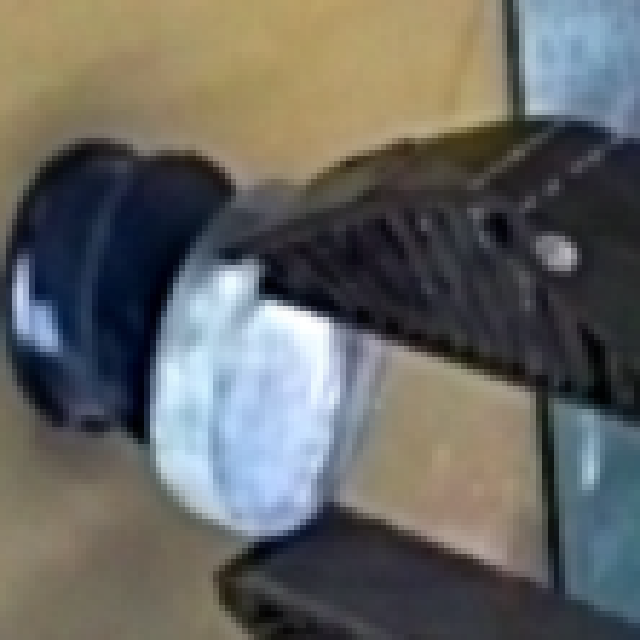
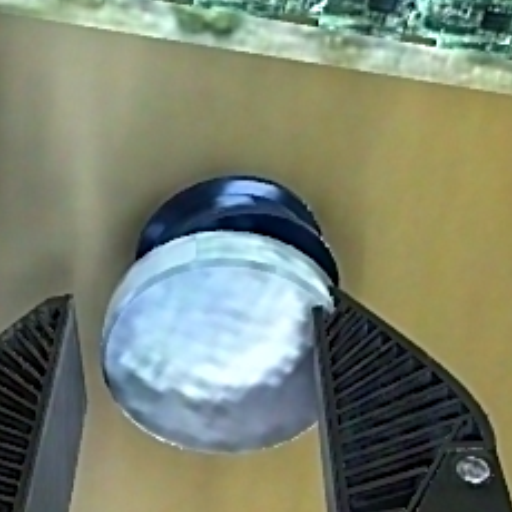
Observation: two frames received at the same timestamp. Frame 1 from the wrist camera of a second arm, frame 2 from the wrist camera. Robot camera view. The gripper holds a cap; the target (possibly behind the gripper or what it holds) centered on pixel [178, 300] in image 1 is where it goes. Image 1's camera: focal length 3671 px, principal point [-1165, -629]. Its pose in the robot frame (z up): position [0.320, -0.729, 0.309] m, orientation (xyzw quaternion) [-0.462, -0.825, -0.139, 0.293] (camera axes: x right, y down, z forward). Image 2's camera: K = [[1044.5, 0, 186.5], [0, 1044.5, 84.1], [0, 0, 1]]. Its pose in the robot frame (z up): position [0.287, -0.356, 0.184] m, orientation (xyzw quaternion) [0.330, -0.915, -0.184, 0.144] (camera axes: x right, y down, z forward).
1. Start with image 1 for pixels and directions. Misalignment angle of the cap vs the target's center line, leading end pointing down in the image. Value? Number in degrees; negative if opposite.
-8

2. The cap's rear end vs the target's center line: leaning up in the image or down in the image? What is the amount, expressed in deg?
Down, 8 deg

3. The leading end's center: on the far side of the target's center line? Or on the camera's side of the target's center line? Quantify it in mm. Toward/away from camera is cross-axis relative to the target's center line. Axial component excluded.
Far side, 2.2 mm

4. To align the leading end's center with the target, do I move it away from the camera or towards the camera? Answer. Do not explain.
Towards

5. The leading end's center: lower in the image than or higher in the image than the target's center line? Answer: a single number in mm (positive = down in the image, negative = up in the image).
4.5

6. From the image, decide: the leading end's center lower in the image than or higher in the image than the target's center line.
Lower

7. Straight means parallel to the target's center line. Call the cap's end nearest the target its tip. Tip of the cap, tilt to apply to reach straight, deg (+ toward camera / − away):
-4°
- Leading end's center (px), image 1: [244, 346]
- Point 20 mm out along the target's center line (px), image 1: [313, 324]
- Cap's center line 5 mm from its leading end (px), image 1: [279, 358]
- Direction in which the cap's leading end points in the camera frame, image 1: [-0.63, -0.12, 0.76]
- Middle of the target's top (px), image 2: [241, 299]
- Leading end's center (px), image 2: [225, 331]
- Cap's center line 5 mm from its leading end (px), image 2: [225, 348]
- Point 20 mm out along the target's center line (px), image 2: [262, 366]
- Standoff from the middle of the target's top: 9.1 mm
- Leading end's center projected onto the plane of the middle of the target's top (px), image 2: [217, 302]
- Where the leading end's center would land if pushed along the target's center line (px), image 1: [183, 335]
